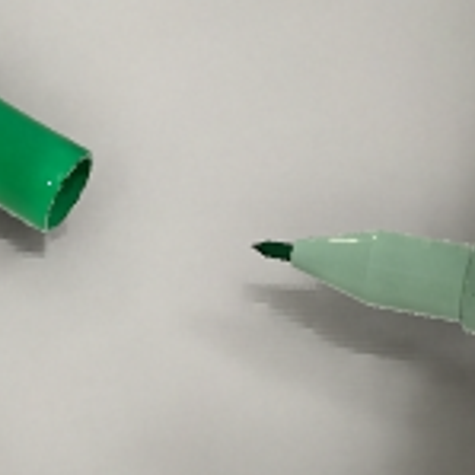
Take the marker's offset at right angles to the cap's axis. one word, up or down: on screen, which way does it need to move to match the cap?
down
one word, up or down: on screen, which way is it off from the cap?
up
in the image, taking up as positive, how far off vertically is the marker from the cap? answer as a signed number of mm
+4.9 mm
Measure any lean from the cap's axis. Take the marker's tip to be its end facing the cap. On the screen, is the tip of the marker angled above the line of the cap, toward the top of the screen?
No
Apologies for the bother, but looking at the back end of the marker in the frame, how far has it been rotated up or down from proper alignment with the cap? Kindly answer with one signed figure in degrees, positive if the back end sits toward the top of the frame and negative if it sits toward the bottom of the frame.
+19.5°
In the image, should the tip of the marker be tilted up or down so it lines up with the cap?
up
